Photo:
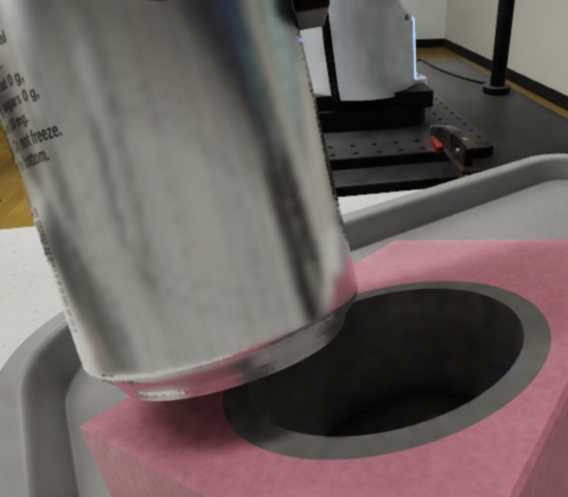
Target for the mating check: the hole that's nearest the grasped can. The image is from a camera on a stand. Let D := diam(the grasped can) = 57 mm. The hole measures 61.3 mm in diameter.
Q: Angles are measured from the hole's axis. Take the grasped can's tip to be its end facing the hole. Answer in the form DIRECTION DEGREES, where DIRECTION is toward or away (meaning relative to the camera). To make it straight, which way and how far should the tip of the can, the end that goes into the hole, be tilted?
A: away 7

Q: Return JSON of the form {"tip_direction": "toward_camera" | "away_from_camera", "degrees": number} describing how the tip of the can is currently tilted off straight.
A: {"tip_direction": "toward_camera", "degrees": 7}

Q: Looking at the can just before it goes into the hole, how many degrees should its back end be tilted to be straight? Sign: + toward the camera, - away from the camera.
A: +7°

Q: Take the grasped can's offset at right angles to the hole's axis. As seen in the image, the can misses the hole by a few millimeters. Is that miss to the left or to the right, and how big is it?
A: To the left, 31 mm
